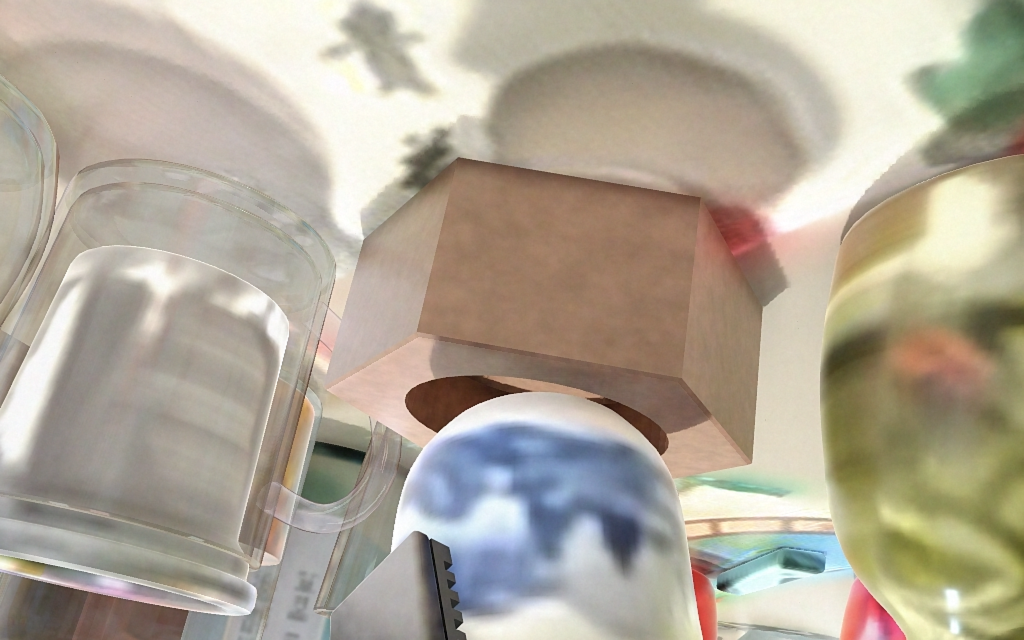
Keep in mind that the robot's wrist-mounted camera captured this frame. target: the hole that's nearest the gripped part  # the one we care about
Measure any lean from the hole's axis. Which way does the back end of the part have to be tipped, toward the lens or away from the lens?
Away from the lens
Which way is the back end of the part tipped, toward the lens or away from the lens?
Toward the lens
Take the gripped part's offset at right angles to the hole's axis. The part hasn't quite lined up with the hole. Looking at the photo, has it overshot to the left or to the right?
It has overshot to the right.
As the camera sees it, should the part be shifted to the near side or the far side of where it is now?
the far side
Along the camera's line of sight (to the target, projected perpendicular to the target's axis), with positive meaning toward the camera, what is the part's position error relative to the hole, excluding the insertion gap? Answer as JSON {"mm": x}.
{"mm": 14.1}
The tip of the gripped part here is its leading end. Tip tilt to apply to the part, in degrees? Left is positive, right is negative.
-8°
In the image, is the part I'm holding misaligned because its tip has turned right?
No
